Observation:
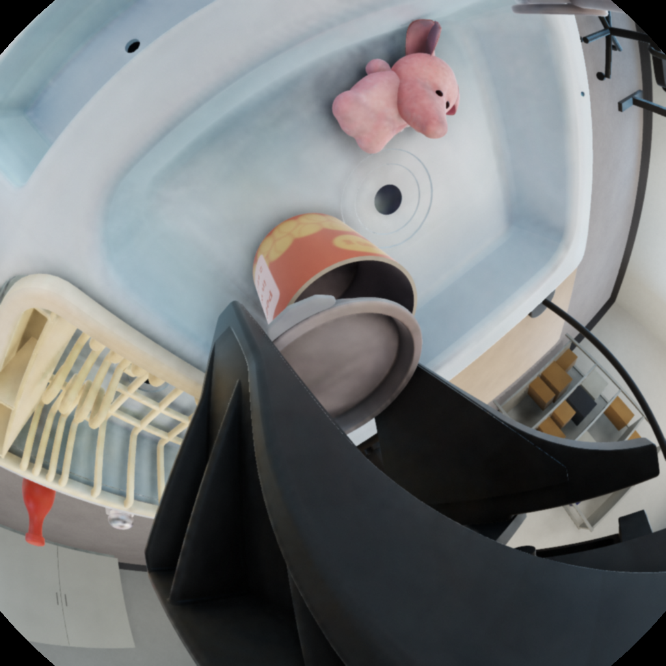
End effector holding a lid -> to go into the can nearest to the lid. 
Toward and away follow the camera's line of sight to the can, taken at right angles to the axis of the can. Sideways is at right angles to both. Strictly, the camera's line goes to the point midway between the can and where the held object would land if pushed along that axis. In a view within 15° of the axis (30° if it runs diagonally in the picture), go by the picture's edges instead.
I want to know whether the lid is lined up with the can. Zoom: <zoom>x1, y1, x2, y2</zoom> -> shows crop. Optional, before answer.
<zoom>160, 110, 560, 510</zoom>
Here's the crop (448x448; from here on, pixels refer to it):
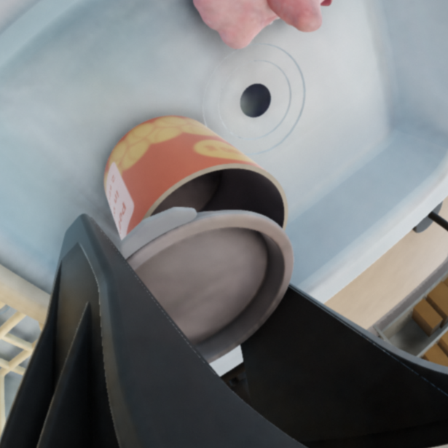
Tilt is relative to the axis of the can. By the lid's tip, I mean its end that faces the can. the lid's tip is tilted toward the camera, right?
yes
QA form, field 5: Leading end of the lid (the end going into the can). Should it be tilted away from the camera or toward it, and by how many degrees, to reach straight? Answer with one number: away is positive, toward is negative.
2°
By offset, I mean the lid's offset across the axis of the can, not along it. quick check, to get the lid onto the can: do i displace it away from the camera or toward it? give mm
away from the camera, 8 mm
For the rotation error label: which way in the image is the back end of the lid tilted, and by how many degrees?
Right, 3°
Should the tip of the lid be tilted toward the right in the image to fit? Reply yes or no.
yes
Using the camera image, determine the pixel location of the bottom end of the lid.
(187, 294)
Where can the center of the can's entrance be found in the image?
(215, 242)
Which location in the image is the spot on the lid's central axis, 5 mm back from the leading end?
(194, 305)
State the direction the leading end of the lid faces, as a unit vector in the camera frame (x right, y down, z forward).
[-0.43, -0.60, 0.67]
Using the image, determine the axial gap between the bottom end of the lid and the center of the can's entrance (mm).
20 mm
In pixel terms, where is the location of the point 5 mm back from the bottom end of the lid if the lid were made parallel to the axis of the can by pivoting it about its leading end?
(193, 306)
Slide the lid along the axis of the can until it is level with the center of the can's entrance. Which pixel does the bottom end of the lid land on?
(165, 252)
